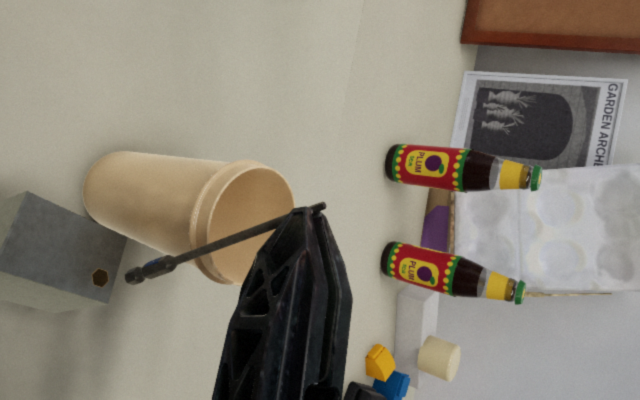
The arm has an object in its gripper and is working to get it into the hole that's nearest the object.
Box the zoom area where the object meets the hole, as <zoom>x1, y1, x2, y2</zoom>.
<zoom>80, 210, 200, 330</zoom>
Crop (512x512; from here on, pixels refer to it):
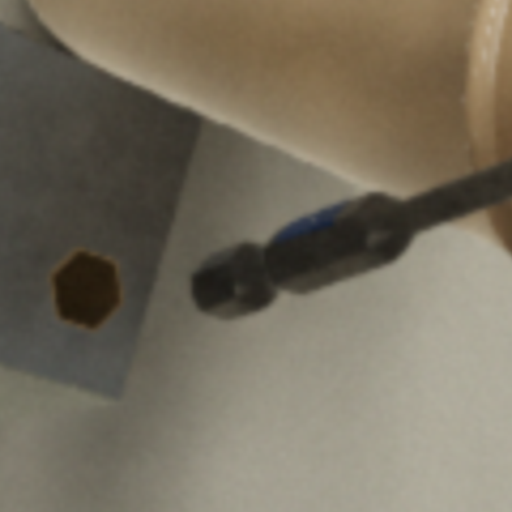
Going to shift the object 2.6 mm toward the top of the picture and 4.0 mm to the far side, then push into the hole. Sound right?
Not yet. That move goes the wrong way. Swing the object's back end 6.4 deg toward the bottom of the picture, pivoting on its leading end. Shift the object 2.6 mm toward the top of the picture and 4.0 mm to the near side. Then push it straight in.
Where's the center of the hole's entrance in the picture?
(87, 289)
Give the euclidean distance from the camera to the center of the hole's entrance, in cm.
20.5 cm
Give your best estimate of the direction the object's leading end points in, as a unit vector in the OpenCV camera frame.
[-0.84, 0.32, 0.43]
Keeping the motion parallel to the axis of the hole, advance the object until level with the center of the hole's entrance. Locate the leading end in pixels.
(126, 307)
